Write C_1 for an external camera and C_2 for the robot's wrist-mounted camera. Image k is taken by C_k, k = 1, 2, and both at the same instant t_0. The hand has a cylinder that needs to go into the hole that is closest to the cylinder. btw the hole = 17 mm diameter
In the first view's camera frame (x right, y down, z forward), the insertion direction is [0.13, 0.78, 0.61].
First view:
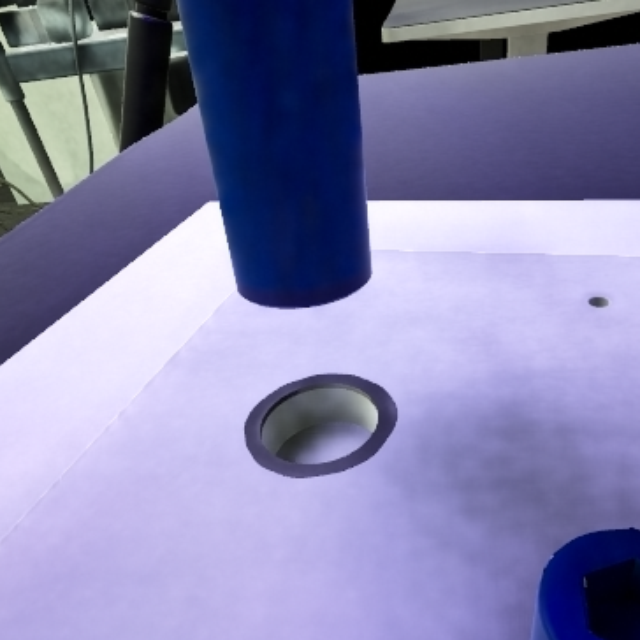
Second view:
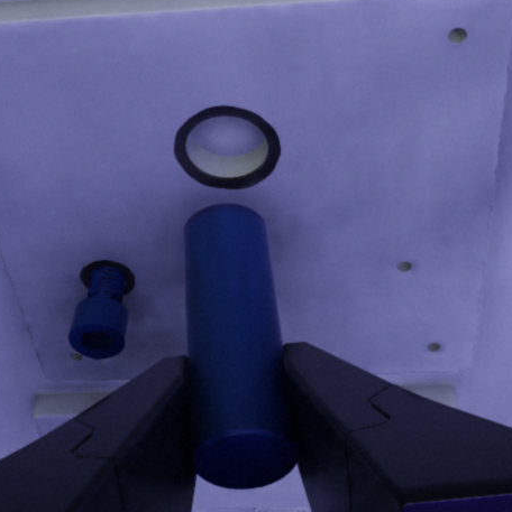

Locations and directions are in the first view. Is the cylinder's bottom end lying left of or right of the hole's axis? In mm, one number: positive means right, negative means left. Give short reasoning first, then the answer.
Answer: Leading end at (305, 281), hole at (318, 420)
Gap along the axis ≈ 22.5 mm
Pushed straight in, it lands at (333, 420)
Its miss has a component of 14.6 px right
Scale that way ≈ 7.0 px/mm
Offset = 14.6 / 7.0 = 2.1 mm
Answer: 2.1

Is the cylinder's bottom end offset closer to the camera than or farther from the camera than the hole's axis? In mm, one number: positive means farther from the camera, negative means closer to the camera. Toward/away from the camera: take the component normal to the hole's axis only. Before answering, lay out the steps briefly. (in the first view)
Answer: The first view: leading end at (305, 281), hole at (318, 420)
The second view: leading end at (224, 232), hole at (226, 149)
Let g be the gap along the axis, d the offset away from the first view's camera, and s the offset to the right in the first view
s ≈ 2.1 mm
In the first view it looks 16.5 mm out along the axis: 0.76 g + 0.65 d - 0.01 s = 16.5
In the second view it looks 15.8 mm out along the axis: 0.63 g - 0.47 d + 0.62 s = 15.8
Solving: g = 22.4 mm, d = -0.8 mm
Answer: -0.8

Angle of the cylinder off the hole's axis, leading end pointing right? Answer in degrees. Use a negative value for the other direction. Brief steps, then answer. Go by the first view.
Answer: Leading end at (305, 281)
20 mm back along its center line: (278, 95)
If it were straight, that would be at (268, 100)
The difference has a component of 11.6 px right
At about 10.08 px/mm, that's 11.6 / 10.08 = 1.2 mm
Its rear end leans asin(1.2 / 20) = 3° that way, so its leading end points left
Answer: -3

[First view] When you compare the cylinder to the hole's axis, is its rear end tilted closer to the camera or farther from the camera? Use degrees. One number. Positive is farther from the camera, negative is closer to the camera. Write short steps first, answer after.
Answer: Leading end at (305, 281)
20 mm back along its center line: (278, 95)
If it were straight, that would be at (268, 100)
The difference has a component of 3.5 px farther from the camera
At about 2.1 px/mm, that's 3.5 / 2.1 = 1.7 mm
Its rear end leans asin(1.7 / 20) = 5° that way, so its leading end points closer to the camera
Answer: 5

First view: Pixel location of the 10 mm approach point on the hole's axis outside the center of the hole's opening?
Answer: (306, 364)

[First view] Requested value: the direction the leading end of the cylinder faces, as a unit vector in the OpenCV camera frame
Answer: [0.09, 0.84, 0.54]

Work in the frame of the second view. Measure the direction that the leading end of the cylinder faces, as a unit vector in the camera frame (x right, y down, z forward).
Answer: [-0.05, -0.66, 0.75]

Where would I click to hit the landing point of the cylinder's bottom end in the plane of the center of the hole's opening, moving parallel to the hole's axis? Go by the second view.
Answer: (229, 157)

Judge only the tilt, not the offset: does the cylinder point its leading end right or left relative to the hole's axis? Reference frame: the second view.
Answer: left
